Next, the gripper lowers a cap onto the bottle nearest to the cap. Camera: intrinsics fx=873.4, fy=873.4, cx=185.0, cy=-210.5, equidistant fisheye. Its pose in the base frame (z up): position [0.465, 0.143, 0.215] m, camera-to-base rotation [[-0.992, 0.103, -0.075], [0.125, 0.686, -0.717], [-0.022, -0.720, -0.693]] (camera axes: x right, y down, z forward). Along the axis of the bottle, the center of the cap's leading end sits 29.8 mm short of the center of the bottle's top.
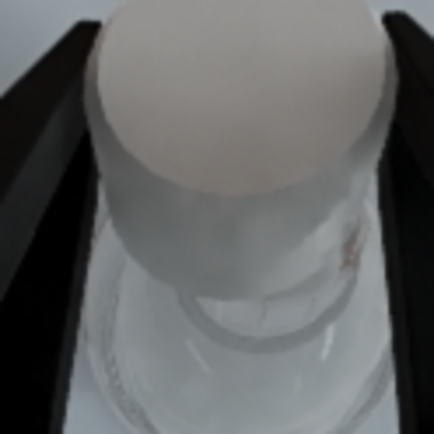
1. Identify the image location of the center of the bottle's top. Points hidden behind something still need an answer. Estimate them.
[275, 218]
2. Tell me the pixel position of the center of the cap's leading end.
[236, 174]
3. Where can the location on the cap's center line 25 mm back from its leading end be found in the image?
[240, 81]
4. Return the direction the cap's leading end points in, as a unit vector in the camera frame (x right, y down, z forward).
[0.03, 0.77, 0.63]
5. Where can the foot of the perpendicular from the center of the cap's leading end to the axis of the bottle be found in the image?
[289, 154]
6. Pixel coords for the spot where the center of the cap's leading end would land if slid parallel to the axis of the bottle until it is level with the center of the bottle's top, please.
[231, 235]
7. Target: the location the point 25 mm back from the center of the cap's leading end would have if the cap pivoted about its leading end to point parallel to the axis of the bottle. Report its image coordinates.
[242, 96]
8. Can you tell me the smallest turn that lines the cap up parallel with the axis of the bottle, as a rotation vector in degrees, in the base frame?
[-5, 0, 0]
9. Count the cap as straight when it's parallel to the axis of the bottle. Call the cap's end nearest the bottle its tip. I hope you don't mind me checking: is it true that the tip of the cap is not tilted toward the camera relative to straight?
No
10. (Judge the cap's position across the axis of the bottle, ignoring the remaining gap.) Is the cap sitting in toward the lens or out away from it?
in
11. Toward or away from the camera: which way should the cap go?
Away from the camera
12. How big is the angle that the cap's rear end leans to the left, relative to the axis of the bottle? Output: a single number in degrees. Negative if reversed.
1
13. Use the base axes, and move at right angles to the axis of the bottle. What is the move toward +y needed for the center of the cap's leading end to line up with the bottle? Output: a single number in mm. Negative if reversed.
-1.8
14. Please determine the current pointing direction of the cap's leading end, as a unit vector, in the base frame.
[0.00, 0.08, -1.00]
